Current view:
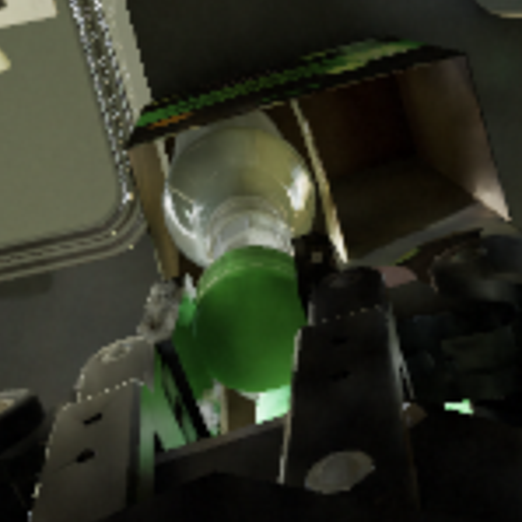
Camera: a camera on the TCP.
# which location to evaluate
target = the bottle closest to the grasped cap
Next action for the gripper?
Tilt the grasped cap's back end 3.3° to the right, pivoting on its leading end. Shift the grasped cap 1.3 mm to the right and 4.7 mm further from the camera. Then guide it straight on.

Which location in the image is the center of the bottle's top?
(254, 266)

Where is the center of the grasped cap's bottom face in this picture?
(255, 301)

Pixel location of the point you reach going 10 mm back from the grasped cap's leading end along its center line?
(256, 320)

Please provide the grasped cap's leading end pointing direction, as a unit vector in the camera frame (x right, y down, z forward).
[-0.06, -0.35, 0.94]

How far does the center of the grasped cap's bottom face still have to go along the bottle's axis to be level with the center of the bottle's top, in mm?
Hard to tell from this far: probably 28 to 49 mm. A closer look would help.

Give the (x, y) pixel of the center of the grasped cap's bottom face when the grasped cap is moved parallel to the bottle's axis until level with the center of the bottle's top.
(245, 250)

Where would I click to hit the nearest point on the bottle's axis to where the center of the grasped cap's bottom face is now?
(266, 320)
